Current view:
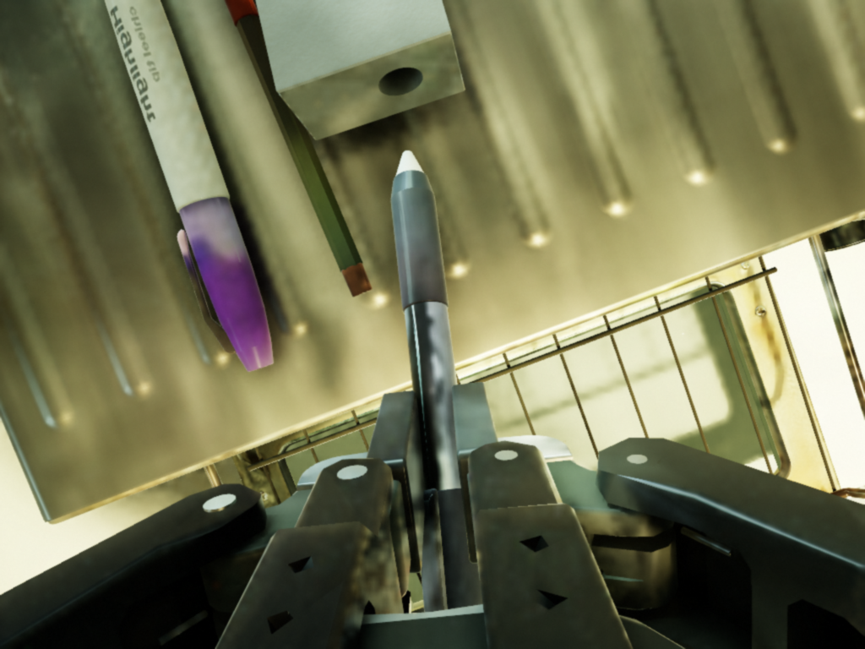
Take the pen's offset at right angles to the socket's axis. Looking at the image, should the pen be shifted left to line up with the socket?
No
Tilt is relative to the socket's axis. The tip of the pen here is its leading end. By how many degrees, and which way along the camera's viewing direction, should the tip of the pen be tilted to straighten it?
8.5° toward the camera
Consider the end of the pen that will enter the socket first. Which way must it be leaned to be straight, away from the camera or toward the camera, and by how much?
Toward the camera, 8.5°
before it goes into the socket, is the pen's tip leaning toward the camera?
no
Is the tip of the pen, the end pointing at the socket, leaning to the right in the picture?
Yes
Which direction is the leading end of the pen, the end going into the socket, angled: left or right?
right
